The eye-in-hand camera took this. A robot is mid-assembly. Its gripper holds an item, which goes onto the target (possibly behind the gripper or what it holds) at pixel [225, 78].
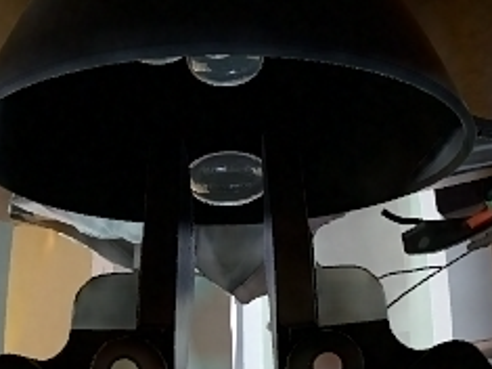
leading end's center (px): (227, 163)
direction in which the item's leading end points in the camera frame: [-0.01, -0.86, 0.52]
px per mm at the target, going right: 4.1

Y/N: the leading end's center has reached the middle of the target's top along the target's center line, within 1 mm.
no
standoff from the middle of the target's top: 21.7 mm
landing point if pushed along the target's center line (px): (225, 78)

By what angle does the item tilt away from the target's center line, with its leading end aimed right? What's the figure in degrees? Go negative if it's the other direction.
-1.0
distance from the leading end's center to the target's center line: 0.2 mm
